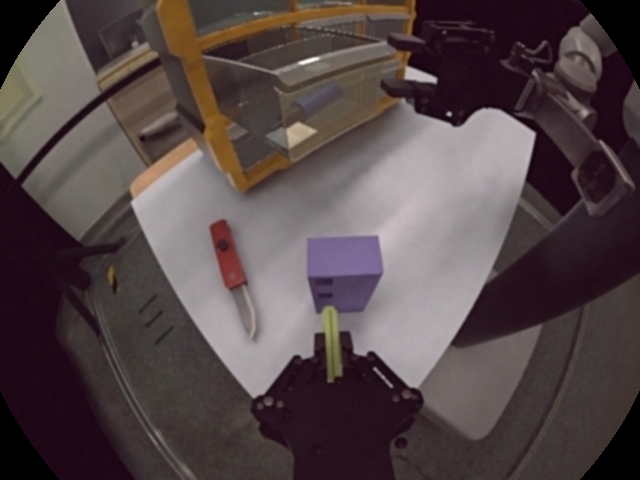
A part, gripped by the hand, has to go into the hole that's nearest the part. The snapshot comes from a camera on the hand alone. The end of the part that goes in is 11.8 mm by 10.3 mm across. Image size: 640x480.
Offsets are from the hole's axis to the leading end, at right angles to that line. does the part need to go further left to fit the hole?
yes
